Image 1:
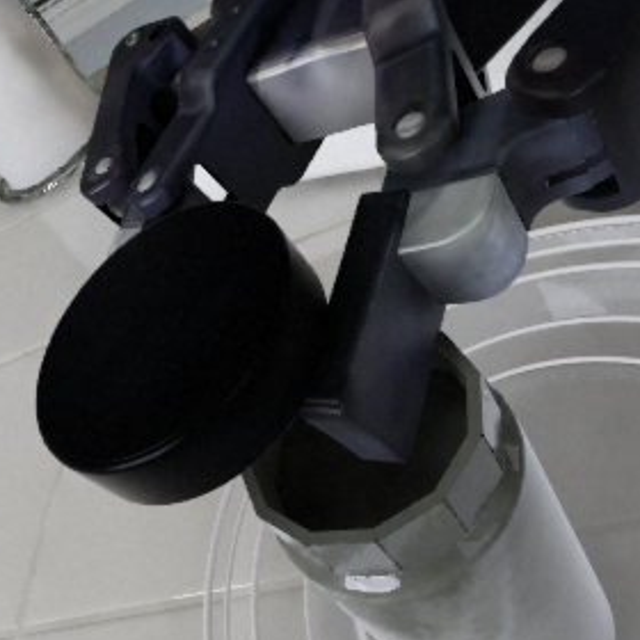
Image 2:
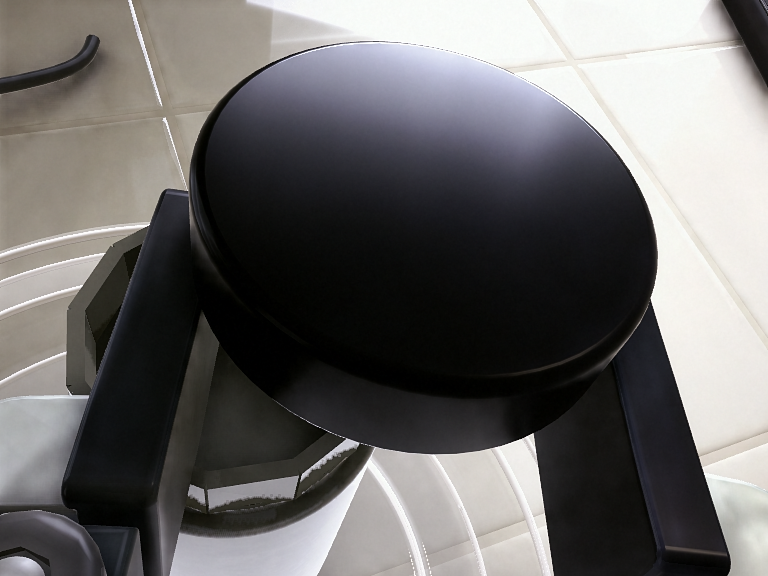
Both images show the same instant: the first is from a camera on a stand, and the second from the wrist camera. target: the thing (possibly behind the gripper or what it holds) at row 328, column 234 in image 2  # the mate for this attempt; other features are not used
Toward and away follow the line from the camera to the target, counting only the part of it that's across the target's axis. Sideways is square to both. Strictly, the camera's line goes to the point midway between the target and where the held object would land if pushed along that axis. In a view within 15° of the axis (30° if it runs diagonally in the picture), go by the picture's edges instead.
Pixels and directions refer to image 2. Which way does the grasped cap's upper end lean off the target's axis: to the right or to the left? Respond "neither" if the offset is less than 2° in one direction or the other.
neither

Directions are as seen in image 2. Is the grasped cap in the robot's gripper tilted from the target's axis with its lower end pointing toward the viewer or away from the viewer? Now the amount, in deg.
5° toward

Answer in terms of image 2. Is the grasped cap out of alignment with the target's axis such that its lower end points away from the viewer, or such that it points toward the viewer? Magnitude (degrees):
5° toward

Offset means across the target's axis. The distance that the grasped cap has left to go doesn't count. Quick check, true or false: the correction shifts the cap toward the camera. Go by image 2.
True
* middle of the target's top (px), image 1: [351, 422]
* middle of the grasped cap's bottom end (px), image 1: [196, 363]
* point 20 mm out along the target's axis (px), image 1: [289, 342]
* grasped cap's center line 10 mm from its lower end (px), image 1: [155, 328]
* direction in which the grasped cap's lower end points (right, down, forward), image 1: [0.57, 0.54, 0.62]
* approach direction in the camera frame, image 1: [0.53, 0.61, 0.59]
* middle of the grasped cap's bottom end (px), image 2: [409, 259]
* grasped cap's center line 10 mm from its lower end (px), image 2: [431, 193]
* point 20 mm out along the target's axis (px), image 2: [234, 230]
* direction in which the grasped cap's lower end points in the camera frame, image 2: [-0.19, 0.60, 0.77]
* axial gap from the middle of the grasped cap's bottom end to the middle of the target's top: 1.68 cm
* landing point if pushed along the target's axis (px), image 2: [381, 334]
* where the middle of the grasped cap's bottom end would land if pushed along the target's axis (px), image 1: [251, 422]
